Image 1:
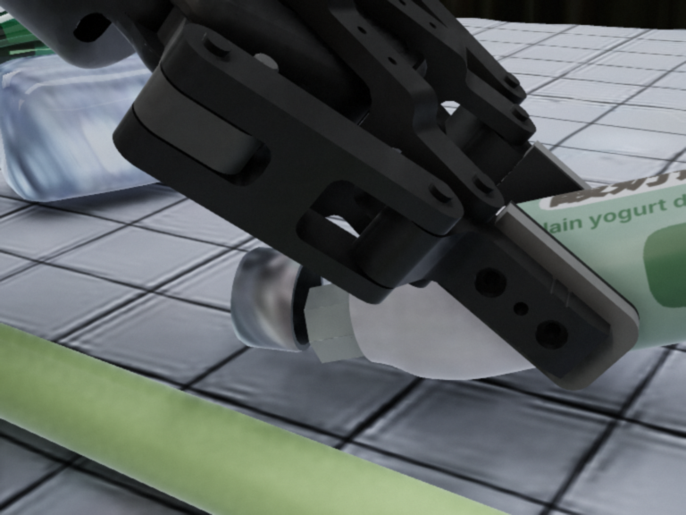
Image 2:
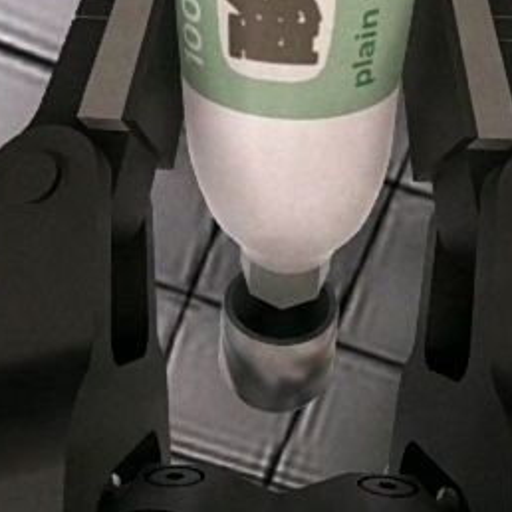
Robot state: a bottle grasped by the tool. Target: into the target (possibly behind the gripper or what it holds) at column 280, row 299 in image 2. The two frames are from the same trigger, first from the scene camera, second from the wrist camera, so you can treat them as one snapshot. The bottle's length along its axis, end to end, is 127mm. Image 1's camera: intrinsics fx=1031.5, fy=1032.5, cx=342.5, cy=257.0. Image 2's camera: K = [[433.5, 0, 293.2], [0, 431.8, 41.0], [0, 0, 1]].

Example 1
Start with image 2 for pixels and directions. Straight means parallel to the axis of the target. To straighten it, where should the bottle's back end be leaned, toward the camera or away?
It should be leaned away from the camera.

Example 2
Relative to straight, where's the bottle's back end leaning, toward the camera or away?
It's leaning toward the camera.

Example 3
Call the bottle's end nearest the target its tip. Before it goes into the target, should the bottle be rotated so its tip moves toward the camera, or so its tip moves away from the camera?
It should be rotated so its tip moves toward the camera.

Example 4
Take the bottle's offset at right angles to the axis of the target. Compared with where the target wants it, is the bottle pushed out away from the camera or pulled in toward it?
Pushed out

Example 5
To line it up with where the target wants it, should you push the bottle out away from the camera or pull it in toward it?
Pull in

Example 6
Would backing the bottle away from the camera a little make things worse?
Yes
